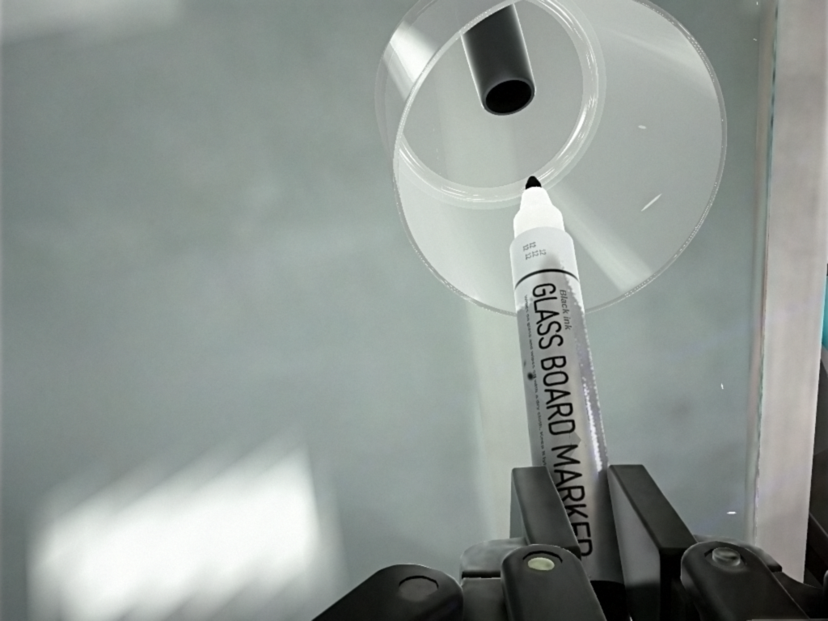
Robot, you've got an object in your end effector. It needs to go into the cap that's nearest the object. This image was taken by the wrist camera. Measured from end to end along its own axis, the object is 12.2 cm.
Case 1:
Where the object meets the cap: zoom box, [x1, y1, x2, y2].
[340, 10, 620, 290]
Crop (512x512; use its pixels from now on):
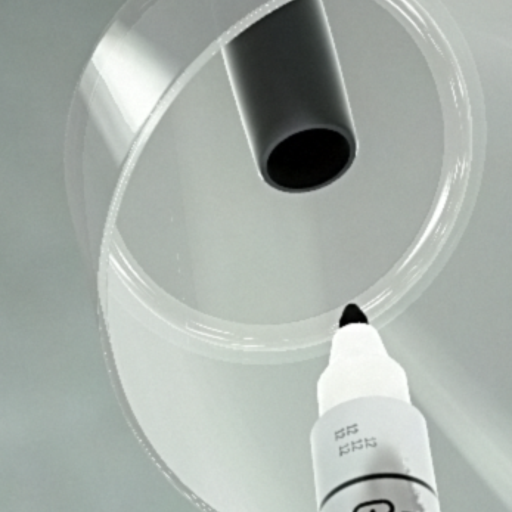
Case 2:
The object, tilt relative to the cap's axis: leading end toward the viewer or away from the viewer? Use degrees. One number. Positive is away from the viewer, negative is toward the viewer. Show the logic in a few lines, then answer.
If it were straight, the object would be seen about 55° from end-on
It's seen about 46° from end-on
Its tail end leans 55 - 46 = 9° toward the viewer, so its leading end points away from the viewer
Final answer: 9
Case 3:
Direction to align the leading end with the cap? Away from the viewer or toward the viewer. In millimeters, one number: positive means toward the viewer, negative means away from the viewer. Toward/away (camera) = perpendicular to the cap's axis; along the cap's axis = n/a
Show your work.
Leading end at [351, 306], cap at [308, 159]
Gap along the axis ≈ 31.5 mm
Pushed straight in, it lands at [306, 145]
Its miss has a component of 14.1 px toward the viewer
Scale that way ≈ 4.28 px/mm
Offset = 14.1 / 4.28 = 3.3 mm
Final answer: -3.3
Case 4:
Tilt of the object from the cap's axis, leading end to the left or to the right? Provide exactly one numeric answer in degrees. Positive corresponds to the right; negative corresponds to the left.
6
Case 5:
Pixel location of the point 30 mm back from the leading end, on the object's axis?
[372, 467]
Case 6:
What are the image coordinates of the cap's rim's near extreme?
[300, 131]
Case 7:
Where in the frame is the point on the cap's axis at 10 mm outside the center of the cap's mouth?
[321, 207]
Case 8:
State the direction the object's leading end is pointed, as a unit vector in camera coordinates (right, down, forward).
[-0.01, -0.81, 0.58]
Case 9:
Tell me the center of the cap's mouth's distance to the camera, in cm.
24.7 cm
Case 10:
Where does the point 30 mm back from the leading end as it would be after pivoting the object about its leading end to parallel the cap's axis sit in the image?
[399, 480]
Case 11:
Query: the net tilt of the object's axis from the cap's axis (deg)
11°
